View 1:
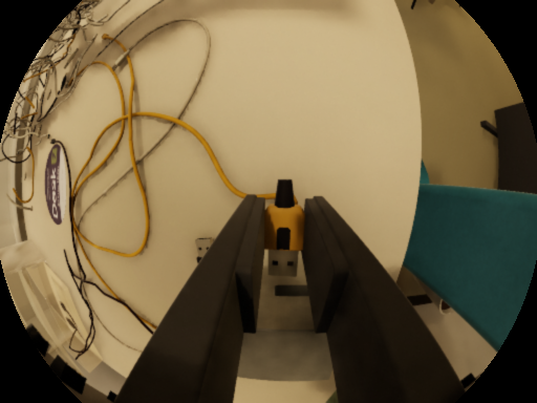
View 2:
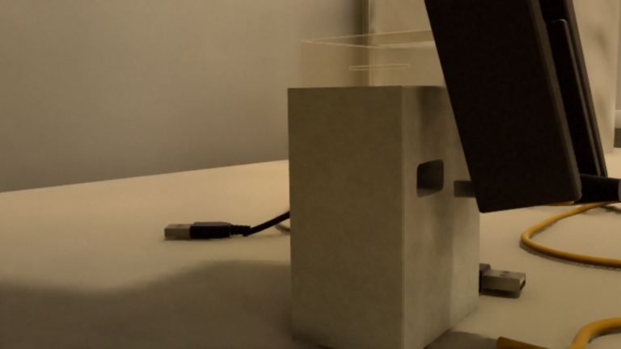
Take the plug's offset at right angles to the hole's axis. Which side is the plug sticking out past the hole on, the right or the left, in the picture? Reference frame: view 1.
left
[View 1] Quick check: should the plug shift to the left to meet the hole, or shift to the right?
It should shift to the right.
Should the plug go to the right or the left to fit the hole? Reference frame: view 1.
It should go to the right.
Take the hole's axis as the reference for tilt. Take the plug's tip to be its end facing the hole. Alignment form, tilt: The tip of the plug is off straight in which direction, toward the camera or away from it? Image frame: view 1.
The tip is off straight by 3° away from the camera.
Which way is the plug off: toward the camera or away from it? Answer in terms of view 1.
Away from the camera, 3 mm.
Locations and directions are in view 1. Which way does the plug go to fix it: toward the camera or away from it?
Toward the camera, 3 mm.
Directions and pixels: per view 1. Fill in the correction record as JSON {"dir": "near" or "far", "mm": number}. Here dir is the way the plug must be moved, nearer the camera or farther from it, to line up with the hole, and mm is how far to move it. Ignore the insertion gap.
{"dir": "near", "mm": 3}
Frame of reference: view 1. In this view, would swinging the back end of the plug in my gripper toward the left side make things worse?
No
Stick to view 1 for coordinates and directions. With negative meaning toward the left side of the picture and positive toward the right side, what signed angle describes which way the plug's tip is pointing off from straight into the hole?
-2°
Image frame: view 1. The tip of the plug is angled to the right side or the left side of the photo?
It is angled to the left side.
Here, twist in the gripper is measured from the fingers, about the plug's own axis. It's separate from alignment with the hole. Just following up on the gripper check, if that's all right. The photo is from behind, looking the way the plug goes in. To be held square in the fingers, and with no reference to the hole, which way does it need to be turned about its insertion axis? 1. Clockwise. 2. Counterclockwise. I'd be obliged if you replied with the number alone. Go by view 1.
2
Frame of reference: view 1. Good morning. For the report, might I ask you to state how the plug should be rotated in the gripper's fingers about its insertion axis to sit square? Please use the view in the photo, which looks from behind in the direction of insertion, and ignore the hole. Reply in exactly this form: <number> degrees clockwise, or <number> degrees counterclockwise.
6 degrees counterclockwise
